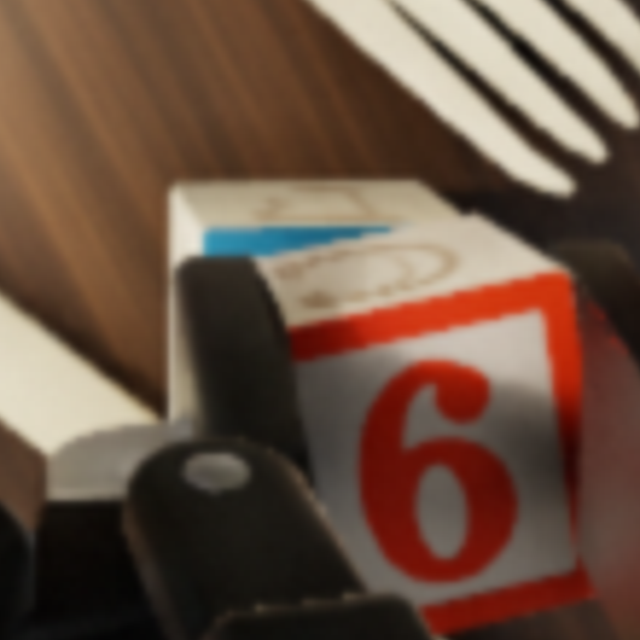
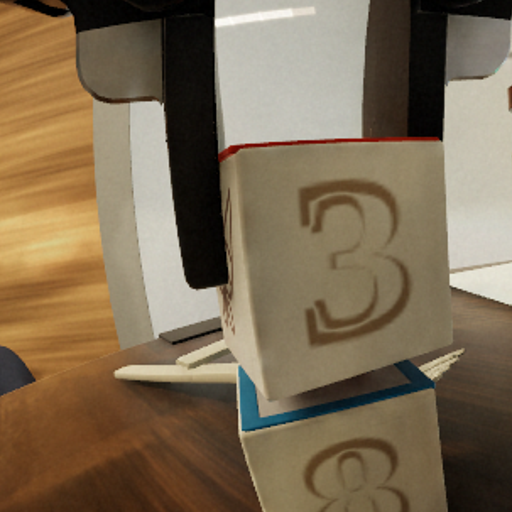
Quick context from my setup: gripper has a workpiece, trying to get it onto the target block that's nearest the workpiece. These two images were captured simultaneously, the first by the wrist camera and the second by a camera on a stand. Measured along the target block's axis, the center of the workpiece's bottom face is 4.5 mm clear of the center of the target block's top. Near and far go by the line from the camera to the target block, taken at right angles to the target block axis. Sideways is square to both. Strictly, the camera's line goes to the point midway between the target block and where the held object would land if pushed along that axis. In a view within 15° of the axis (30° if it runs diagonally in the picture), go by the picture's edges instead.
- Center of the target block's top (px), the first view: (340, 365)
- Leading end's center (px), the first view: (363, 384)
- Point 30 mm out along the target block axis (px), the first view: (398, 443)
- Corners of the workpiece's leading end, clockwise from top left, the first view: (192, 270), (479, 210), (523, 493), (248, 553)
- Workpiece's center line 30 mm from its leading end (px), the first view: (423, 474)
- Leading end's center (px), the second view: (328, 346)
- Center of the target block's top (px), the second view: (322, 373)
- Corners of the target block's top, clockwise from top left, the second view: (233, 365), (381, 334), (440, 381), (238, 430)
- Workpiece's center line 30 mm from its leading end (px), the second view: (304, 152)
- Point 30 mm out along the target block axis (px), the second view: (296, 184)
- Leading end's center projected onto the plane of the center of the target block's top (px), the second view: (332, 373)
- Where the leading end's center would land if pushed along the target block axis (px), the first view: (355, 374)
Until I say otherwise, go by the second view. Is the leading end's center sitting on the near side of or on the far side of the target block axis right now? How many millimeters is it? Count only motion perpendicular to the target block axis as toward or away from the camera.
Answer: Near side, 1 mm
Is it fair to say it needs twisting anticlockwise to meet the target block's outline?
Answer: No
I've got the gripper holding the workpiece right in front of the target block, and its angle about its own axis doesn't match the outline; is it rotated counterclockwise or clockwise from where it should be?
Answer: It's rotated 11° counterclockwise from where it should be.
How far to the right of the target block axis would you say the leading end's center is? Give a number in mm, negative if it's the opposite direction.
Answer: 2
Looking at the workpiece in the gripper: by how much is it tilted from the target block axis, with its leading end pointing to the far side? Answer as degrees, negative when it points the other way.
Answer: 1
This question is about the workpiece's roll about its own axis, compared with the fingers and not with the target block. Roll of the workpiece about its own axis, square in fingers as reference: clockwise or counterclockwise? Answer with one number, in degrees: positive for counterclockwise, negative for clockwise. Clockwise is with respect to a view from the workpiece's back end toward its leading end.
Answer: 10
